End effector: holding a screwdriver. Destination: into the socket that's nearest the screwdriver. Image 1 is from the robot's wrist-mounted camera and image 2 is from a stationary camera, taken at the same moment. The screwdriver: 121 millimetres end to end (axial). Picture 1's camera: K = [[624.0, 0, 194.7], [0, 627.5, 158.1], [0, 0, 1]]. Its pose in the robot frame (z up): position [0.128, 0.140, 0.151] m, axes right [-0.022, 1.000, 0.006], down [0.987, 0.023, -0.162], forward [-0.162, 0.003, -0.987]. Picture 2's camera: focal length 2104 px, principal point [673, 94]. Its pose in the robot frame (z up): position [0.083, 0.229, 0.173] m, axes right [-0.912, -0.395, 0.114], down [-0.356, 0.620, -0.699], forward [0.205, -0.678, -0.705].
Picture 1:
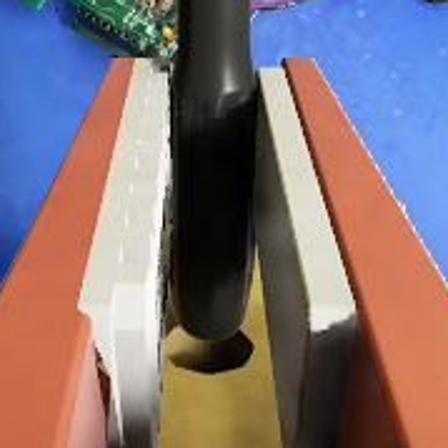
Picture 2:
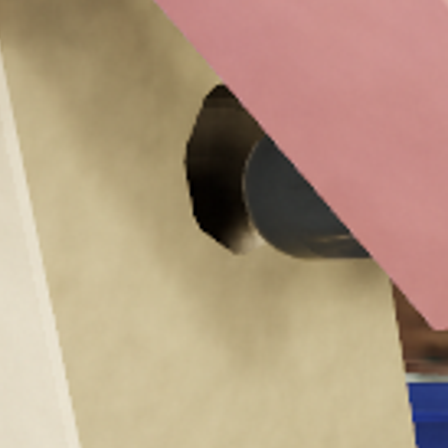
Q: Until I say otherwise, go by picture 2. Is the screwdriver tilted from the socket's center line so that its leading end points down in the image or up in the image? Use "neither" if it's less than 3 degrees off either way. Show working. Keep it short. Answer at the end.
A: Leading end at [282, 194]
10 mm back along its center line: [382, 172]
If it were straight, that would be at [397, 201]
The difference has a component of 27.7 px up in the image
At about 14.68 px/mm, that's 27.7 / 14.68 = 1.9 mm
Its tail end leans asin(1.9 / 10) = 11° that way, so its leading end points down in the image
Final answer: Down

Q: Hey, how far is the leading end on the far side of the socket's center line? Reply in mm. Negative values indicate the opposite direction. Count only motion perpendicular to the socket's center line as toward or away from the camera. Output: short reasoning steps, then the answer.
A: Picture 2: leading end at [282, 194], socket at [247, 163]
Picture 1: leading end at [209, 322], socket at [207, 346]
Let g be the gap along the axis, d the offset away from picture 2's camera, and s the offset downward in picture 2
s ≈ 2.1 mm
In picture 2 it looks 2.6 mm out along the axis: 0.76 g + 0.65 d - 0.01 s = 2.6
In picture 1 it looks 0.2 mm across the axis (right is positive): -0.76 d + 0.65 s = 0.2
Solving: g = 2.1 mm, d = 1.5 mm
Final answer: 1.5

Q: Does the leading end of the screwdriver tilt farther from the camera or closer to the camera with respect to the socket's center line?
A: Farther

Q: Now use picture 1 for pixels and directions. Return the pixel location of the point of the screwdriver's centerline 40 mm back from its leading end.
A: [214, 52]

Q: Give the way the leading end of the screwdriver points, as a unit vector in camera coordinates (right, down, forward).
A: [0.00, 0.87, 0.49]

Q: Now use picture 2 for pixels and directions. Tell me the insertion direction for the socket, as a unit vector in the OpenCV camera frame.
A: [-0.87, -0.02, 0.49]

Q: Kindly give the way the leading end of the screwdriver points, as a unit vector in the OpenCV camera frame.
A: [-0.79, 0.18, 0.59]

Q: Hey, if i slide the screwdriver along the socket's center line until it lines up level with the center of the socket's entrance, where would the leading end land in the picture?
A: [259, 193]

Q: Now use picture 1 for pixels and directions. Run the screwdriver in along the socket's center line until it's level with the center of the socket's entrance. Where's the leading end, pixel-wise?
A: [209, 335]
